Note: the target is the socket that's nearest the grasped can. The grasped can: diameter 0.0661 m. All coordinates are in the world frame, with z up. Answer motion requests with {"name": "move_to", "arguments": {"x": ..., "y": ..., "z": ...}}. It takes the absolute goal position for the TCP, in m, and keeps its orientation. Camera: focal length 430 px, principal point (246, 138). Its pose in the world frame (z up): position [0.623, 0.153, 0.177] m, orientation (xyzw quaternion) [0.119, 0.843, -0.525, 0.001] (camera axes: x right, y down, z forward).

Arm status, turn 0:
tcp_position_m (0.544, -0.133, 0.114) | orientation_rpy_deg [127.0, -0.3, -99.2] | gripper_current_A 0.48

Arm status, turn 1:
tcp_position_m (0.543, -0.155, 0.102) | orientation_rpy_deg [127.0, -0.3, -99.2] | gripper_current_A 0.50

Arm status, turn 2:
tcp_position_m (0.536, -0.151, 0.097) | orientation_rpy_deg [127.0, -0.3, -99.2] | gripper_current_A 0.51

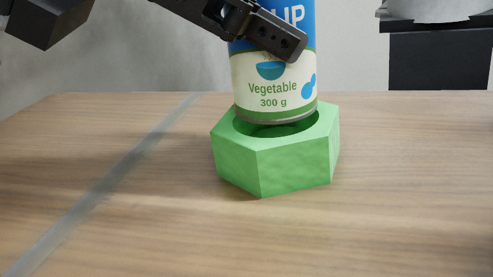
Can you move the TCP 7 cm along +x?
{"name": "move_to", "arguments": {"x": 0.606, "y": -0.151, "z": 0.097}}
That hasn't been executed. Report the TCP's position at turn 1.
(0.543, -0.155, 0.102)
